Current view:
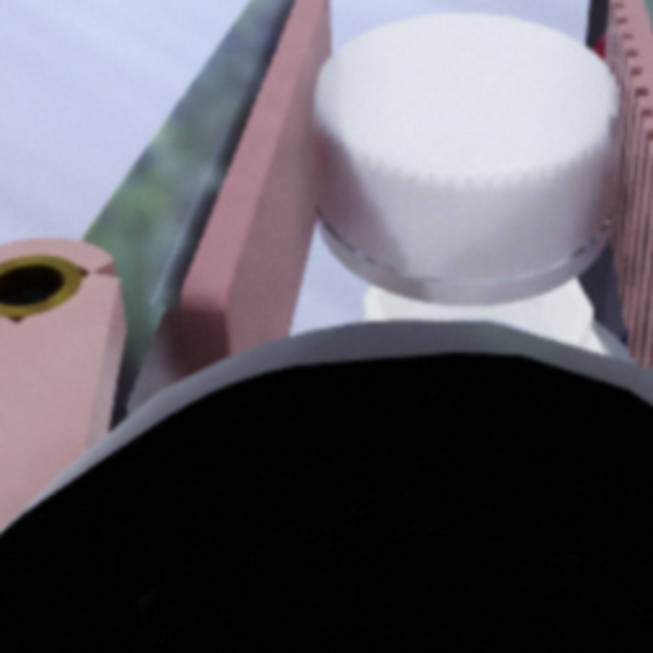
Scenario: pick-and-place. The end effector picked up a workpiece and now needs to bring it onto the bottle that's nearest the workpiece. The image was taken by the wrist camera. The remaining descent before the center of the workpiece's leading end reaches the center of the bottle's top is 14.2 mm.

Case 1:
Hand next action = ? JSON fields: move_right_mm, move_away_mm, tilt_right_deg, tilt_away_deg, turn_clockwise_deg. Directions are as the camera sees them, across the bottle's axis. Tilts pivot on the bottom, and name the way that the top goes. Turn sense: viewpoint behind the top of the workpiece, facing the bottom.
{"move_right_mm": 1.7, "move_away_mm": -1.6, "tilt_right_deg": -1, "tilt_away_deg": -10, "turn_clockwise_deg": 0}
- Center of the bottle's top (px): (477, 304)
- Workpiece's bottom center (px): (462, 206)
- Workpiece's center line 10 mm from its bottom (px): (464, 125)
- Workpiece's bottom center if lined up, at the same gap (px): (479, 217)
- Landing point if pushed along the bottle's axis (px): (462, 292)
